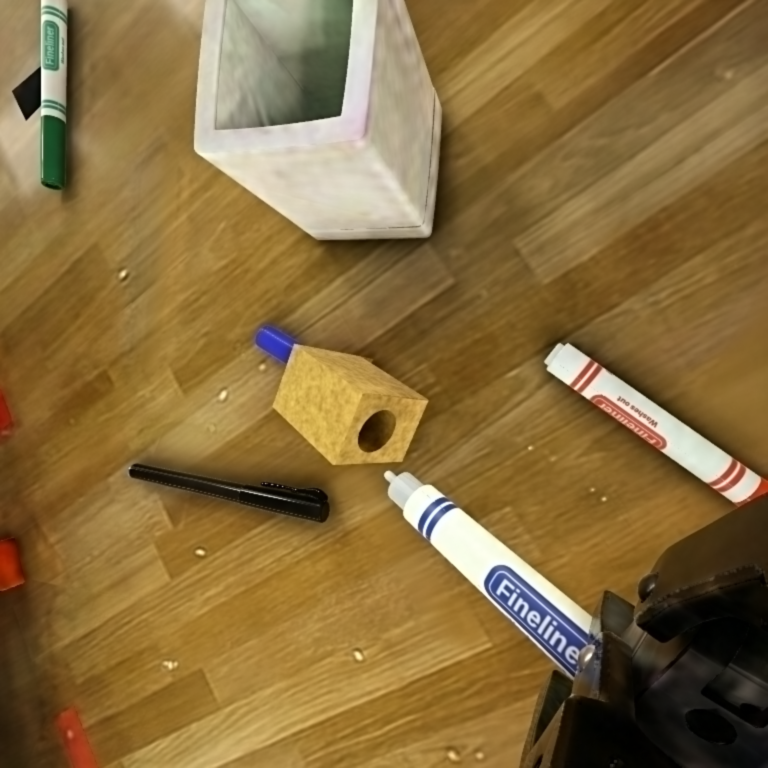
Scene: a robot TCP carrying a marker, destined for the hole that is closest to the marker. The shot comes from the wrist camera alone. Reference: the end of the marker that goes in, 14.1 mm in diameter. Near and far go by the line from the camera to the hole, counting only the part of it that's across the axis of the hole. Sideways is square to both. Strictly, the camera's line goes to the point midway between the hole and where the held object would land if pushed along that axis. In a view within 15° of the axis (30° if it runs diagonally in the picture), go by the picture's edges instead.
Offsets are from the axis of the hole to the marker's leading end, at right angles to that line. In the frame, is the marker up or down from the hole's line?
It's down from the line in the frame.

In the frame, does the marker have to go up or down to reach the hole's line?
It has to go up in the frame.

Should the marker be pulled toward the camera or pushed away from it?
pushed

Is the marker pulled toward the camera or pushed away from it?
pulled

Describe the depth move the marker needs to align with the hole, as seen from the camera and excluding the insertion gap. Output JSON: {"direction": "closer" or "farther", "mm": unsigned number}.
{"direction": "farther", "mm": 4.3}
